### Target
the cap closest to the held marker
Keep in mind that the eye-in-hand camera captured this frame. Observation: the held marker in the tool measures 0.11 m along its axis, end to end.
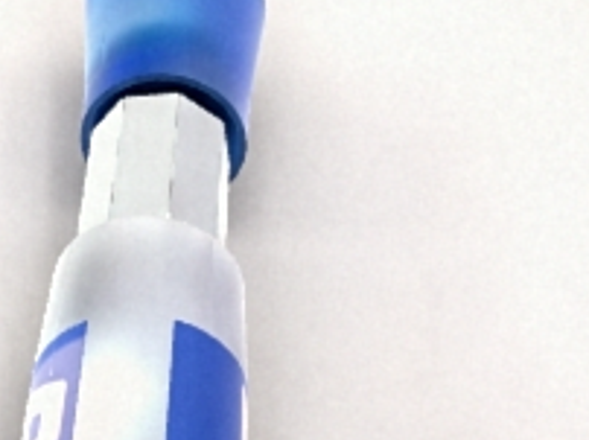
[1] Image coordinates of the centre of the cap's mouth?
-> x=163, y=143
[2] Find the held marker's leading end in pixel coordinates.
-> x=161, y=148
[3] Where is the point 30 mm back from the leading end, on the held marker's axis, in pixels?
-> x=139, y=384
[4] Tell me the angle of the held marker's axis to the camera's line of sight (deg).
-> 38°
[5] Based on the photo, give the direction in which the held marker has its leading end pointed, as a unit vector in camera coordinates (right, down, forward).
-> [0.03, -0.70, 0.71]
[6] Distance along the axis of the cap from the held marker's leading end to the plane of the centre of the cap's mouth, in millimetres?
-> 3 mm
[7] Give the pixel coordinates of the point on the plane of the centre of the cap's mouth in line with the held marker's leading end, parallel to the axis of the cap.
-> x=162, y=130
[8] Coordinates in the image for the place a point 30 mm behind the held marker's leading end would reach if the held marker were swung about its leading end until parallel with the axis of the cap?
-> x=139, y=379
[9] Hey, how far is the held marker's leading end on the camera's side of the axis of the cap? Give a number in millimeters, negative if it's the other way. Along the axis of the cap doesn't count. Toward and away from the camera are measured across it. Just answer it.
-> 2
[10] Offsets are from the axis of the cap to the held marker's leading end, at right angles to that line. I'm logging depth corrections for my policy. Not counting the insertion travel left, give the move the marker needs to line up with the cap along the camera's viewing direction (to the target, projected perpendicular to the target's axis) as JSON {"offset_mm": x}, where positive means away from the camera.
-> {"offset_mm": 2}
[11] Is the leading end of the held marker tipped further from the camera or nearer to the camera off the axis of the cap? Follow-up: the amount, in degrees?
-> nearer, 1°
